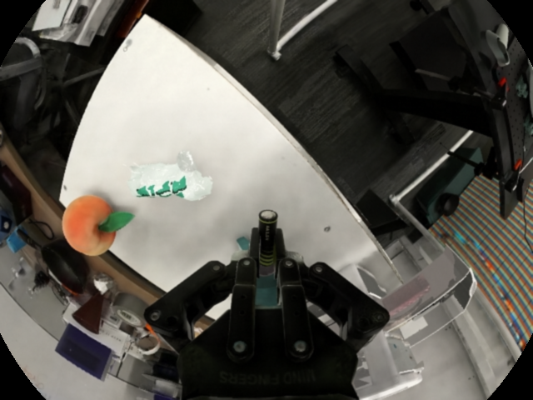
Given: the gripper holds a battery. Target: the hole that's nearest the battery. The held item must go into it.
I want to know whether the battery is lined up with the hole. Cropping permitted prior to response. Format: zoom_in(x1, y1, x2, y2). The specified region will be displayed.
zoom_in(200, 210, 300, 310)
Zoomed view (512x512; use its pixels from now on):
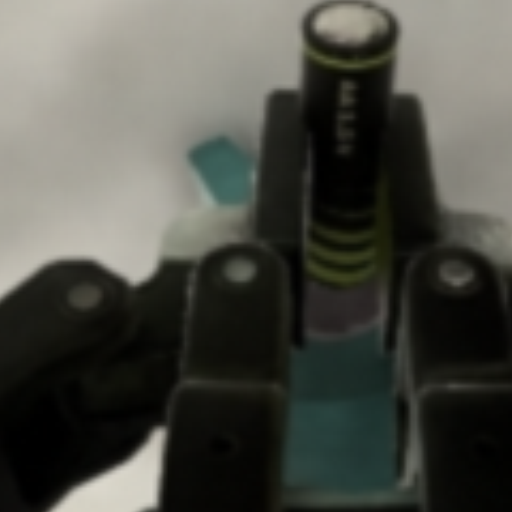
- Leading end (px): [335, 265]
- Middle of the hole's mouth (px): [339, 296]
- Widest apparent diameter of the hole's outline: 100 px
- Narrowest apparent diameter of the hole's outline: 70 px
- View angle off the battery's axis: 43°
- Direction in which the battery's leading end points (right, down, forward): [-0.04, 0.86, 0.50]
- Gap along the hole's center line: 0.0107 m
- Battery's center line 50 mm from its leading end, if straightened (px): [274, 21]
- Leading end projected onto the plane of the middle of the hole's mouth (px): [346, 306]

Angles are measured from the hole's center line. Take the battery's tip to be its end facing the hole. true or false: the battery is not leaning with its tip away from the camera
false

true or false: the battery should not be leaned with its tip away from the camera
true

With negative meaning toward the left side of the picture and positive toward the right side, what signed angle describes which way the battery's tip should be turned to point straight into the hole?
+12°

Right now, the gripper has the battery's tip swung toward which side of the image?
Left

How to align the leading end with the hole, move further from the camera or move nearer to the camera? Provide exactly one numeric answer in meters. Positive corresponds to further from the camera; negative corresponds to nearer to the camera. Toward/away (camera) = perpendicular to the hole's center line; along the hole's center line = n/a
0.0031
